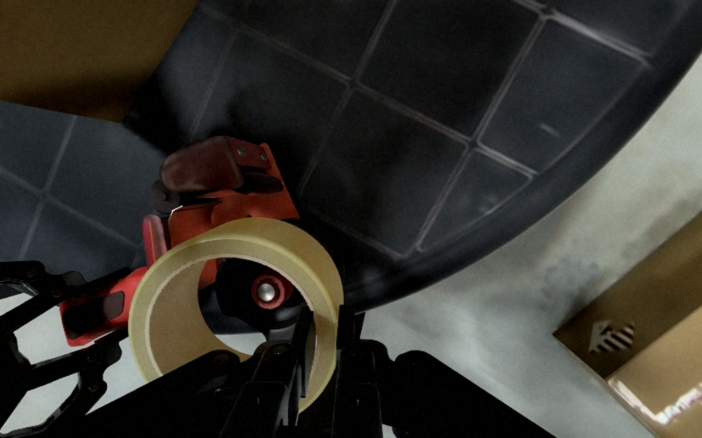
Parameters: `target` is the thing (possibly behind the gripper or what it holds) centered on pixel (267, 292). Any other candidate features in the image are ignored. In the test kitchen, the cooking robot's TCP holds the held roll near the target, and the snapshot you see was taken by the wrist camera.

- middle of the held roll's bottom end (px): (261, 297)
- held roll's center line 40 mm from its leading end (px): (239, 329)
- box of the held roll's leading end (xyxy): [180, 216, 343, 372]
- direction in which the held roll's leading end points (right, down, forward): [0.01, -0.16, 0.99]
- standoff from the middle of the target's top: 7 mm
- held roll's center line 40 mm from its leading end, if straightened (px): (229, 324)
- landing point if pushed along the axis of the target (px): (266, 293)
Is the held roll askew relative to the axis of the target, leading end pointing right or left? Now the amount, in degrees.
left, 7 degrees
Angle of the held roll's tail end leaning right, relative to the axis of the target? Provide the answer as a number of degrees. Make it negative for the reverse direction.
7
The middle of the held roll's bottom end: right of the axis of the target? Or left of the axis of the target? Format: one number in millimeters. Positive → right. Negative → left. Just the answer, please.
-1
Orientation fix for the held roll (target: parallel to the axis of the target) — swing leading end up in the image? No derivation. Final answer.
no
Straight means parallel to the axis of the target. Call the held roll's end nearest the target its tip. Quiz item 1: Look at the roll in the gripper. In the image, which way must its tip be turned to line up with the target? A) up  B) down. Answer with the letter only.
B
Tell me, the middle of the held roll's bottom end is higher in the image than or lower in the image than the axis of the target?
lower
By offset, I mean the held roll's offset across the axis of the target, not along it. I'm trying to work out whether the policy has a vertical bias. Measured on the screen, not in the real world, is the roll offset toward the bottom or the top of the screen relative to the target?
Bottom
